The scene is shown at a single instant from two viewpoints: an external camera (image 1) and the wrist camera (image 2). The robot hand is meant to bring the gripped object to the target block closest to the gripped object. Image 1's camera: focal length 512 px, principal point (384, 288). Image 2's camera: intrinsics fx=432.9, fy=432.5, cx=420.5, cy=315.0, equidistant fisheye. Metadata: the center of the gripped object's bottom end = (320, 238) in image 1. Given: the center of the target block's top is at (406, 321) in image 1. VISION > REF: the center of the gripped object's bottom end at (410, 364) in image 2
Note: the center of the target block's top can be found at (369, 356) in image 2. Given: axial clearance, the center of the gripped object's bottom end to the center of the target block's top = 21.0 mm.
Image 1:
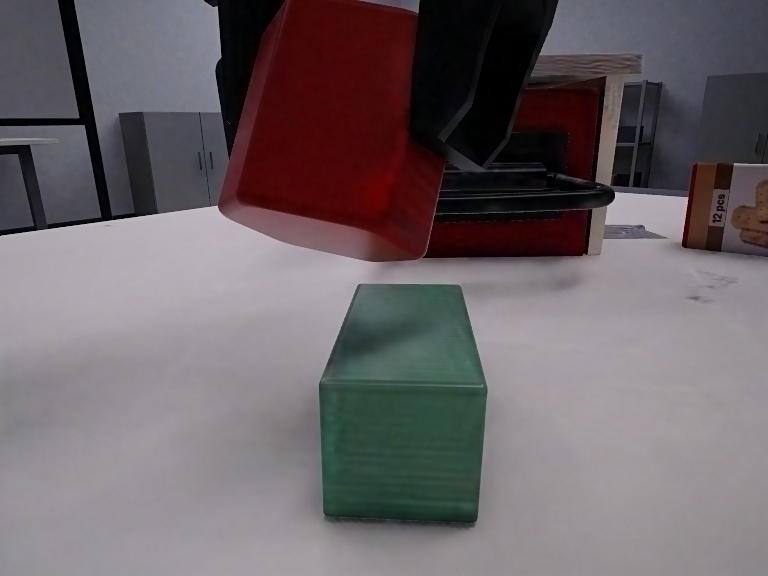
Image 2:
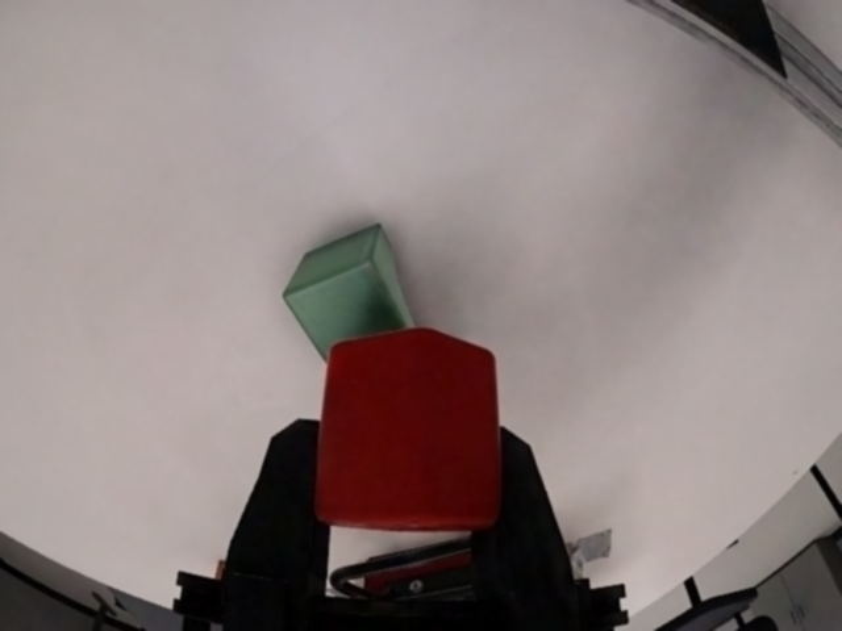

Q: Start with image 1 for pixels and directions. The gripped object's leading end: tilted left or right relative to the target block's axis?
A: Left
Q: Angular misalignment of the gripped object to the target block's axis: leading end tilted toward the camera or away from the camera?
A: Toward
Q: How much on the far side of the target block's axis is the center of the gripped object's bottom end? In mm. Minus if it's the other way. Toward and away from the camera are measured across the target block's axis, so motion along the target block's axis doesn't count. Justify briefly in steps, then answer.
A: Image 1: leading end at (320, 238), target block at (406, 321)
Image 2: leading end at (410, 364), target block at (369, 356)
Let g be the gap along the axis, d the offset away from image 1's camera, and s the offset to the right in image 1
s ≈ -18.2 mm
In image 1 it looks 17.0 mm out along the axis: 0.93 g + 0.37 d + 0.03 s = 17.0
In image 2 it looks 10.8 mm across the axis (right is positive): 0.63 d - 0.77 s = 10.8
Solving: g = 20.9 mm, d = -5.1 mm
Answer: -5.1
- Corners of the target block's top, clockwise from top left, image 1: (356, 282), (461, 282), (490, 385), (317, 382)
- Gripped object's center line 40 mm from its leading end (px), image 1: (363, 59)
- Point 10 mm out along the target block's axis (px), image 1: (406, 279)
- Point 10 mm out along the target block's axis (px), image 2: (366, 376)
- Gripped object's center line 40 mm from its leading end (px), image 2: (406, 524)
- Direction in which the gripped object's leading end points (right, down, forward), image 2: [0.02, -0.86, 0.51]
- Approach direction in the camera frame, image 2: [-0.01, -0.53, 0.85]
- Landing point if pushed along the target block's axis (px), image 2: (411, 320)
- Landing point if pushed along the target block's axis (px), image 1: (325, 332)
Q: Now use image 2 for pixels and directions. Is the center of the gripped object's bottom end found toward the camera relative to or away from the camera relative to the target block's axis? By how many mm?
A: Toward, 14.8 mm
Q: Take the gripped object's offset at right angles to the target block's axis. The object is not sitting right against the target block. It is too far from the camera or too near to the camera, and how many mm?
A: Too near to the camera, by 14.8 mm.
